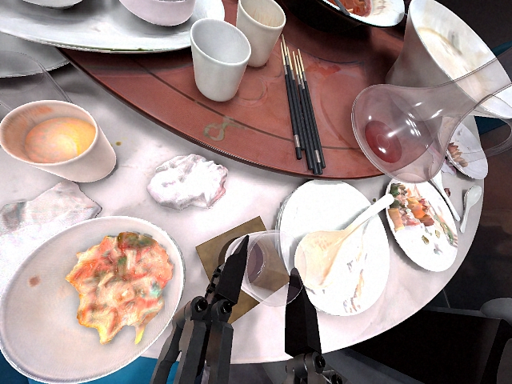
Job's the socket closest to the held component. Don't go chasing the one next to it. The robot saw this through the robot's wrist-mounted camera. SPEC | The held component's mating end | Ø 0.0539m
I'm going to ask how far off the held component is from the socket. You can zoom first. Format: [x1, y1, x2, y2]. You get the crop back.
[190, 220, 300, 330]
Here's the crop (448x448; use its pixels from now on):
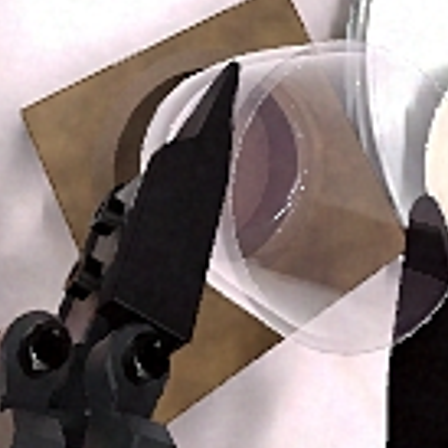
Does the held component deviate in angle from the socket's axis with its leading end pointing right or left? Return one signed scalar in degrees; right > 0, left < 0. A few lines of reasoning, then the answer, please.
Leading end at (228,159)
50 mm back along its center line: (313,178)
If it were straight, that would be at (290,173)
The difference has a component of 22.8 px right
At about 4.51 px/mm, that's 22.8 / 4.51 = 5.1 mm
Its back end leans asin(5.1 / 50) = 6° that way, so its leading end points left
Final answer: -6
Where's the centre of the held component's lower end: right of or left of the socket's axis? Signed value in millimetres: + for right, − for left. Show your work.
Leading end at (228,159), socket at (209,165)
Gap along the axis ≈ 20.0 mm
Pushed straight in, it lands at (211,155)
Its miss has a component of 1.5 px right
Scale that way ≈ 3.31 px/mm
Offset = 1.5 / 3.31 = 0.5 mm
Final answer: 0.5
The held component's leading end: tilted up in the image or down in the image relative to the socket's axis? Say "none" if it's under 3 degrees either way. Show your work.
Leading end at (228,159)
50 mm back along its center line: (313,178)
If it were straight, that would be at (290,173)
The difference has a component of 6.0 px down in the image
At about 5.17 px/mm, that's 6.0 / 5.17 = 1.2 mm
Its back end leans asin(1.2 / 50) = 1° that way, so its leading end points up in the image
Final answer: none
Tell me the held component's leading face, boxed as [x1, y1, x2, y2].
[139, 66, 309, 259]
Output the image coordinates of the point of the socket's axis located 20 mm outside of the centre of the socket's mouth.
(226,170)
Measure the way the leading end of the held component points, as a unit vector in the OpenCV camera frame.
[-0.40, 0.25, 0.88]
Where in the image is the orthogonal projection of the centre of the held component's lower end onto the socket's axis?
(226,170)
